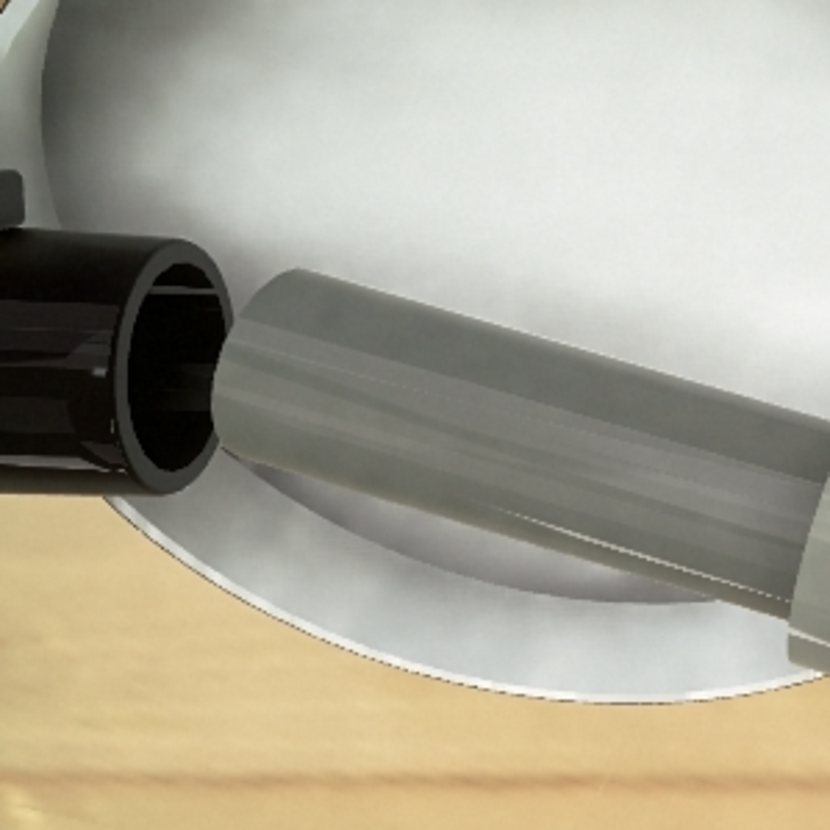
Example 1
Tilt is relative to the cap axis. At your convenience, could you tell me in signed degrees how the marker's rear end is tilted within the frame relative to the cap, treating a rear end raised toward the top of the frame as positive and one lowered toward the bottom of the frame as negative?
-14°
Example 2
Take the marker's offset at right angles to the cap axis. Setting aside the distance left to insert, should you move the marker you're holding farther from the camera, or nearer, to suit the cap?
Farther
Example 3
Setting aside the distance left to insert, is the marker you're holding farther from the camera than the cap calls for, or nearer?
Nearer
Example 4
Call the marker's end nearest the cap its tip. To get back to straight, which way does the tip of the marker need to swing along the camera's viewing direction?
Toward the camera
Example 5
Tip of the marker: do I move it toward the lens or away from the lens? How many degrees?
Toward the lens, 9°
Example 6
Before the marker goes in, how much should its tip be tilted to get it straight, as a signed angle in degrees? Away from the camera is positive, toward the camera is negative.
-9°
